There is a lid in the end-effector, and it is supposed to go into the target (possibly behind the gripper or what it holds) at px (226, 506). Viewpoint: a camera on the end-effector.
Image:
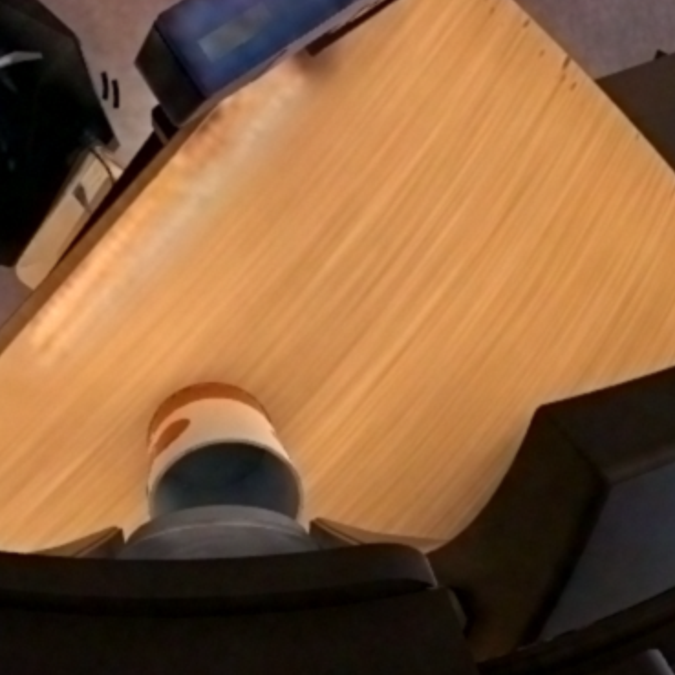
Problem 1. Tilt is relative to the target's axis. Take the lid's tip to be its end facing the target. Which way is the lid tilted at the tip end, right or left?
Right
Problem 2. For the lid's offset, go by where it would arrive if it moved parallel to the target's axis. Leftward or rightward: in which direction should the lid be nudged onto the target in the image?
Rightward
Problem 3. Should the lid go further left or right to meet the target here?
right
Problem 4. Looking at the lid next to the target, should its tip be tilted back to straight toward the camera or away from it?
Its tip should be tilted back away from the camera.
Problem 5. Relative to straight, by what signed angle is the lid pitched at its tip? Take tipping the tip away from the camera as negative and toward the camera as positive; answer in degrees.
+26.2°
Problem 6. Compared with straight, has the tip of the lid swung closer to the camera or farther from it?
closer
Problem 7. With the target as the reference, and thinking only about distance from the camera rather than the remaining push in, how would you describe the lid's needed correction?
Further from the camera
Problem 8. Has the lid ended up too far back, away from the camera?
No
